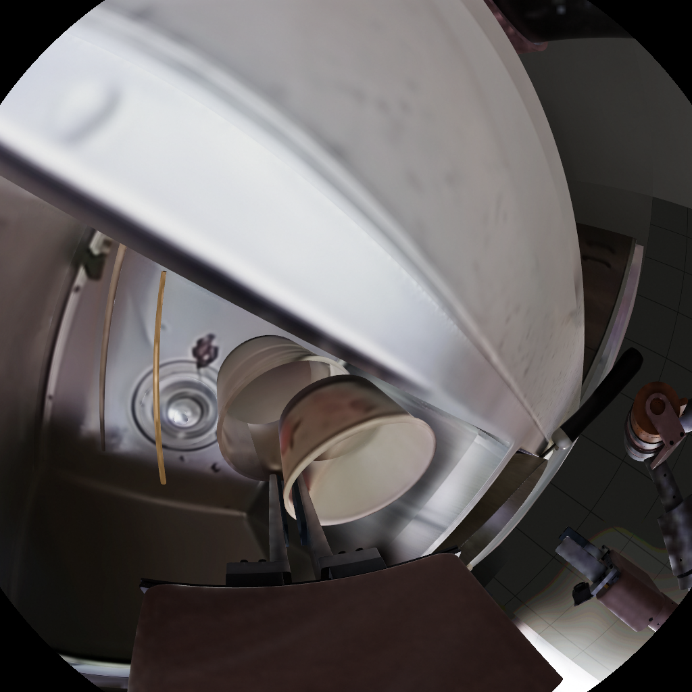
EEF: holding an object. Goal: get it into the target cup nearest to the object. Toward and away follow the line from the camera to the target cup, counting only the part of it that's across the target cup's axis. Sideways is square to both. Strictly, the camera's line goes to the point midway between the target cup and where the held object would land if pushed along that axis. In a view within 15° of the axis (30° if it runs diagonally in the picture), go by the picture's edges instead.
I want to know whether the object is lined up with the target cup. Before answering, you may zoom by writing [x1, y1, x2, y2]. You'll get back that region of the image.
[140, 260, 420, 540]
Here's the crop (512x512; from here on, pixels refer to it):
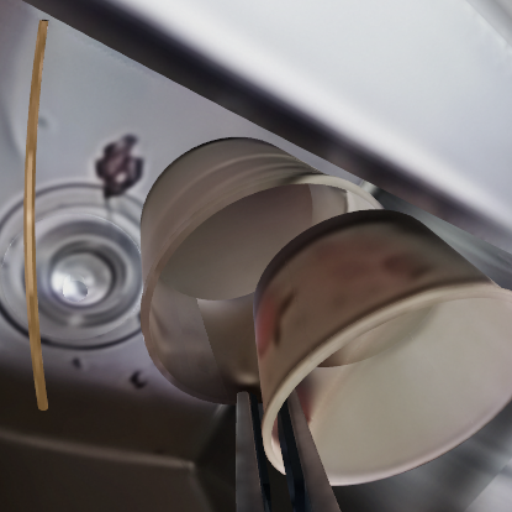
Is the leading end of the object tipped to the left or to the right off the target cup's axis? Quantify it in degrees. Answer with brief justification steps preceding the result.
Leading end at [351, 293]
50 mm back along its center line: [396, 375]
If it were straight, that would be at [414, 363]
The difference has a component of 21.3 px to the left
At about 2.55 px/mm, that's 21.3 / 2.55 = 8.4 mm
Its tail end leans asin(8.4 / 50) = 10° that way, so its leading end points to the right
=> Right, 10°
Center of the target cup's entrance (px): [282, 305]
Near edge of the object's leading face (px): [308, 228]
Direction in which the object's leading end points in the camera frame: [-0.38, -0.46, 0.80]
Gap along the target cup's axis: 12.6 mm
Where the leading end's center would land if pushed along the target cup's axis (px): [338, 278]
